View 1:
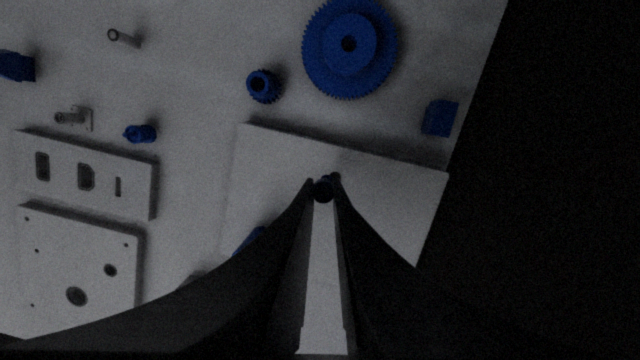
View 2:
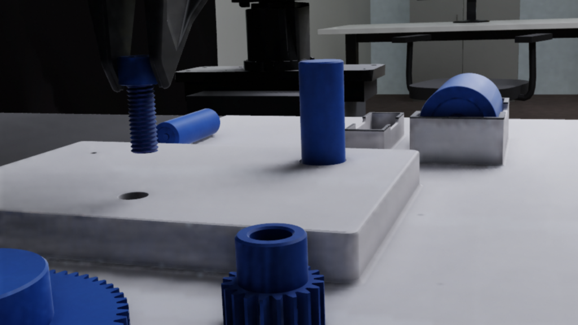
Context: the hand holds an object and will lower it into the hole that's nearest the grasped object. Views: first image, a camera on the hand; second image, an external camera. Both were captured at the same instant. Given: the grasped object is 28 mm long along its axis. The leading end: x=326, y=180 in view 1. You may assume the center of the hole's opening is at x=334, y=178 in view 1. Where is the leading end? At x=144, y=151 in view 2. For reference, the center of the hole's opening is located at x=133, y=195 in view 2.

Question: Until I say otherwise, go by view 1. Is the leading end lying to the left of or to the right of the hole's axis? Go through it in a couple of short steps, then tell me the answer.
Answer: Leading end at x=326, y=180, hole at x=334, y=178
Gap along the axis ≈ 14.0 mm
Pushed straight in, it lands at x=327, y=176
Its miss has a component of 7.3 px left
Scale that way ≈ 1.41 px/mm
Offset = 7.3 / 1.41 = 5.2 mm
Answer: left

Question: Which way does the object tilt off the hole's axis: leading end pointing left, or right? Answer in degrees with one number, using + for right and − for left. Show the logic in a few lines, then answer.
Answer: Leading end at x=326, y=180
20 mm back along its center line: x=324, y=188
If it were straight, that would be at x=324, y=188
The difference has a component of 0.2 px left
At about 1.74 px/mm, that's 0.2 / 1.74 = 0.1 mm
Its back end leans asin(0.1 / 20) = 0° that way
Answer: 0
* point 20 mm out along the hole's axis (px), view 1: x=334, y=184
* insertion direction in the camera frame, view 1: [0.09, -0.22, 0.97]
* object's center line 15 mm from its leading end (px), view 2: x=141, y=101
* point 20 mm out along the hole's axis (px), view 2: x=127, y=130
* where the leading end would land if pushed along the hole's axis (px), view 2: x=148, y=196

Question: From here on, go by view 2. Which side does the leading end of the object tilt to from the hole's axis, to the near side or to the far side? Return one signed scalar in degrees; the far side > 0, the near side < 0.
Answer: -1
